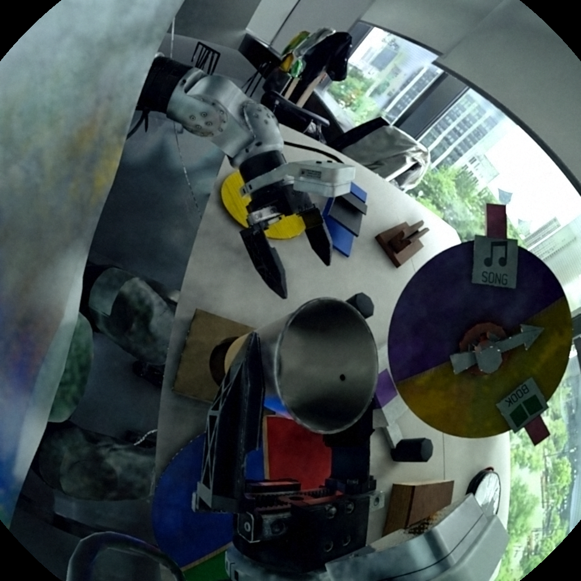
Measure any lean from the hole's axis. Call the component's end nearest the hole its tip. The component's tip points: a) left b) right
a
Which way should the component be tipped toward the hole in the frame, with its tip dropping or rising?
dropping
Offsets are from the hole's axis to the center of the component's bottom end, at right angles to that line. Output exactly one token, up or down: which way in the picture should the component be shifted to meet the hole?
up
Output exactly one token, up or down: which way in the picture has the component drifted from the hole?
down
